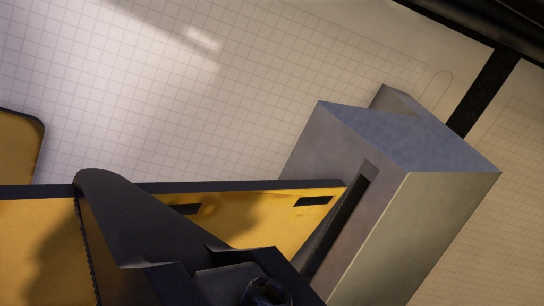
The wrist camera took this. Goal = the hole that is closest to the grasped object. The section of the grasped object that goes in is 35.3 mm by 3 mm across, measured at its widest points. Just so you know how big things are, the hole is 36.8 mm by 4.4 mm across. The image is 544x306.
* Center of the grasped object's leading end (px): (310, 227)
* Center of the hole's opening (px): (332, 231)
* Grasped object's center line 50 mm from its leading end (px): (149, 247)
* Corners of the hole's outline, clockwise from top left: (359, 172), (371, 182), (308, 285), (298, 274)
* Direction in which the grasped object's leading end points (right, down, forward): [0.72, 0.02, 0.69]
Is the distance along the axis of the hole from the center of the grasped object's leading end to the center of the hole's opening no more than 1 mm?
No
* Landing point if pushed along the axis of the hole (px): (317, 226)
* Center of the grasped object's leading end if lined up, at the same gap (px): (325, 232)
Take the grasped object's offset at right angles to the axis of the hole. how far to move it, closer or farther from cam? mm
closer, 5.0 mm
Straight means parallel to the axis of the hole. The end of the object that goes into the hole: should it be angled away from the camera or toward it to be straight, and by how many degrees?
Away from the camera, 2°
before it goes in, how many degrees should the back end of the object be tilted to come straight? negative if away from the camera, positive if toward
+2°
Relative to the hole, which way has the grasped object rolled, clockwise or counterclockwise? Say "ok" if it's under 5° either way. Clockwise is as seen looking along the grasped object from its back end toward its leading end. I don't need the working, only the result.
Clockwise
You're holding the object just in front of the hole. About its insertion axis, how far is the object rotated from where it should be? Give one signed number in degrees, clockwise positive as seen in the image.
+9°
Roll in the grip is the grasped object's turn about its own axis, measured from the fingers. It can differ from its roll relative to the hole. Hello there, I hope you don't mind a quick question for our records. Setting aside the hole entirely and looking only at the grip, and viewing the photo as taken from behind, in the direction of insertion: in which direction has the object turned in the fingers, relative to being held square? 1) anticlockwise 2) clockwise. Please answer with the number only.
2
